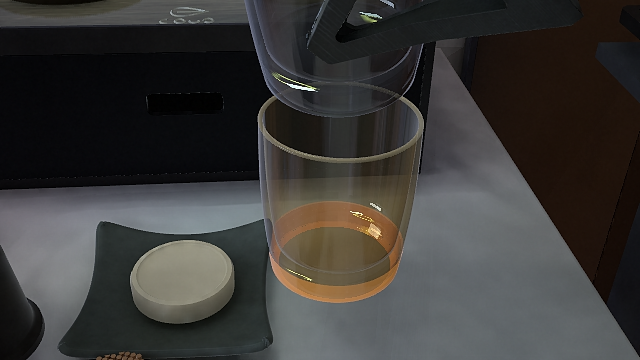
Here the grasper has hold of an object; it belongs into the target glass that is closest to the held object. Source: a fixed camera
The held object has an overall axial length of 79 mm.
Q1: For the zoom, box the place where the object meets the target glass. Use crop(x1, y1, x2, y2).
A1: crop(170, 0, 460, 290)
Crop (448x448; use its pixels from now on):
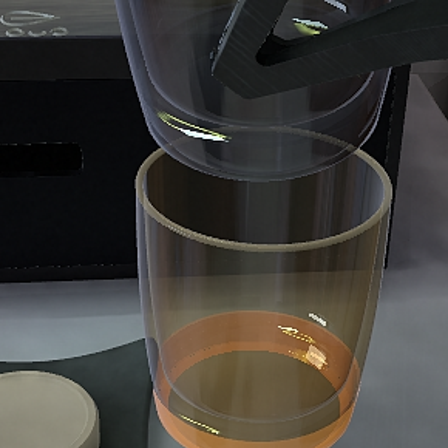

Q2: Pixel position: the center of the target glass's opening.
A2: (264, 180)

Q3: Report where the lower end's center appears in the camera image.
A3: (261, 108)

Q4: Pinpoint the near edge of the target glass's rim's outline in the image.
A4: (261, 244)

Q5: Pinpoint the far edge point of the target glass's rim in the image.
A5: (266, 127)

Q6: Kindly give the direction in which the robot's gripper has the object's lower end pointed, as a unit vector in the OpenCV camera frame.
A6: [0.03, 0.69, 0.72]

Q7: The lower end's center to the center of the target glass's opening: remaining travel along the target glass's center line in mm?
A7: 23.2 mm

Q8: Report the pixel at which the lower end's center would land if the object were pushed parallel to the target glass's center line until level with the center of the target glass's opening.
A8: (258, 185)

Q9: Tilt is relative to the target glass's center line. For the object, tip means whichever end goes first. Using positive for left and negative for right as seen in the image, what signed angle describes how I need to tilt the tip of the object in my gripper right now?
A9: 3°

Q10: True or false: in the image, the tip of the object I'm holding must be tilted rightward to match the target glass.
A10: False

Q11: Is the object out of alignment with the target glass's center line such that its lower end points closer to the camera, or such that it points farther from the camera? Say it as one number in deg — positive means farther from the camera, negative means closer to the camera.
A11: 13

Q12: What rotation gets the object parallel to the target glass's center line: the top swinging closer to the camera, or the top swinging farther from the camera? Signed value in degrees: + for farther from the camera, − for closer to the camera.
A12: 13

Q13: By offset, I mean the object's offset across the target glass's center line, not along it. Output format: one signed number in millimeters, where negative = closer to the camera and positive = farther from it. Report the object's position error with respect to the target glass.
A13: -3.0

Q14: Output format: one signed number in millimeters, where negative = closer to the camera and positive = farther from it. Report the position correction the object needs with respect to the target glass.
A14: 3.0

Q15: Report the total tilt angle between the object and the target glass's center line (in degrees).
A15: 13°
